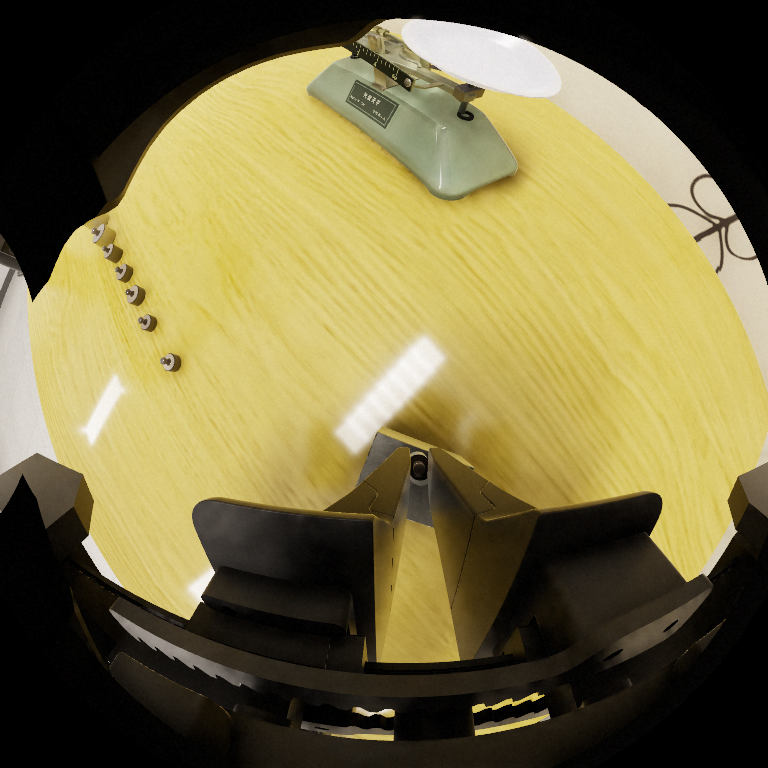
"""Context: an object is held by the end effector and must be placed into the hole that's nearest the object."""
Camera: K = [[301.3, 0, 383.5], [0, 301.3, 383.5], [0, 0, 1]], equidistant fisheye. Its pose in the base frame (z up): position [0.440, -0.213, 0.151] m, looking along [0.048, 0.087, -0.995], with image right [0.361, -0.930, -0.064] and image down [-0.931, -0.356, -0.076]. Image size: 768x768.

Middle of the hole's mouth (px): (421, 473)
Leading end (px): (417, 462)
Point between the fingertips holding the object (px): (415, 461)
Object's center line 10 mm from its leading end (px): (418, 467)
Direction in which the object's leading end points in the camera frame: [0.04, 0.06, 1.00]

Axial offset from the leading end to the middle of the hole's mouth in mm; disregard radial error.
Can't tell exactly from nearly end-on: probably 0 to 6 mm. A side view would help.
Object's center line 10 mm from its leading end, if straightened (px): (418, 467)
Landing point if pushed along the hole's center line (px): (416, 461)

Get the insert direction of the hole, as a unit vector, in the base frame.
[0.00, 0.00, -1.00]

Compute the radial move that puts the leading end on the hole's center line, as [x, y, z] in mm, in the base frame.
[-3.9, -3.6, 0.0]

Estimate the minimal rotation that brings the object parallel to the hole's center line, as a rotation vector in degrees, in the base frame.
[-1, 0, 0]

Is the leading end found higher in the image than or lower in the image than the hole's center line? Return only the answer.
Higher

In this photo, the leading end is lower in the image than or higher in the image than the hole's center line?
Higher

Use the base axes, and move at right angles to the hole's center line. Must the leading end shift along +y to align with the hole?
No

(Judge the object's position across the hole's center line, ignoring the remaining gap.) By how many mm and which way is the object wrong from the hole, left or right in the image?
2.0 mm left

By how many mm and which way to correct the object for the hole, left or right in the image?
2.0 mm right
